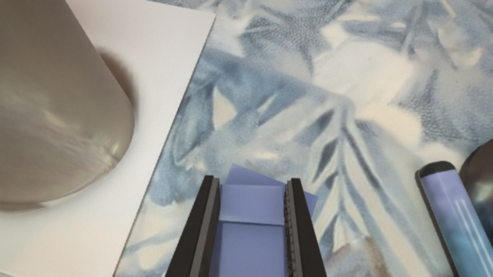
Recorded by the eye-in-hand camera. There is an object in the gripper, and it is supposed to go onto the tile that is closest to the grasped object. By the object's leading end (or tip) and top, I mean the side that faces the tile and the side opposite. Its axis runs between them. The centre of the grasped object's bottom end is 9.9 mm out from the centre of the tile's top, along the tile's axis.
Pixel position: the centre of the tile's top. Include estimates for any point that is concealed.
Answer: (257, 229)
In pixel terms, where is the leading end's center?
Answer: (252, 204)
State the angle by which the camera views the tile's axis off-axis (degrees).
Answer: 3.7
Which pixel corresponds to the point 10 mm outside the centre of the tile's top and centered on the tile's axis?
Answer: (257, 227)
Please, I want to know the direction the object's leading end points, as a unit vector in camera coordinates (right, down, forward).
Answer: [0.04, 0.33, 0.94]
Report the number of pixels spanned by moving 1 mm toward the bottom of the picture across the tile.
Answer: 1.8
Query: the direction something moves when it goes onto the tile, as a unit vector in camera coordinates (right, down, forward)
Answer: [0.04, 0.35, 0.93]
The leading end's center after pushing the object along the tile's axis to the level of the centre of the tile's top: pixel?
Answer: (252, 207)
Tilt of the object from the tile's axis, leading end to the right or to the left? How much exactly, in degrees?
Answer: Can't tell exactly from this view: probably between 10.0° left and 35.0° right. I'd look again from closer, or from another side.
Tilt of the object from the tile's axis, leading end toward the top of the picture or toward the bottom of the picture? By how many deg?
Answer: Unclear from this view: probably between 19.0° up and 24.0° down. A closer look or another angle would help.
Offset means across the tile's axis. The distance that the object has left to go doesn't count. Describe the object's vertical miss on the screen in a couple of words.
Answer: Too far up
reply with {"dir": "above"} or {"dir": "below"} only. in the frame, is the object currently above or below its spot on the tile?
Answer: {"dir": "above"}
